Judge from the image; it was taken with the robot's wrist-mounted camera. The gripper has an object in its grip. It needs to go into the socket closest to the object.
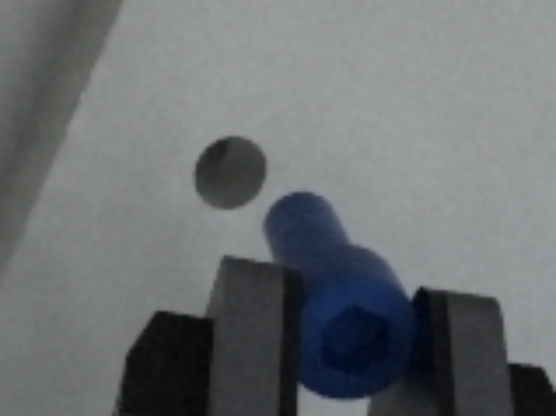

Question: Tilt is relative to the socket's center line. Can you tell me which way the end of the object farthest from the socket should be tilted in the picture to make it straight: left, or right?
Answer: Right
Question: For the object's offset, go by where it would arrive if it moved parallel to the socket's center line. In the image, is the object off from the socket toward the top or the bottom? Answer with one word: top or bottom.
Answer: top
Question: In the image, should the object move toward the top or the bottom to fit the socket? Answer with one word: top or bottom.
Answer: bottom
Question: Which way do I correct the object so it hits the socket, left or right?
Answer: right
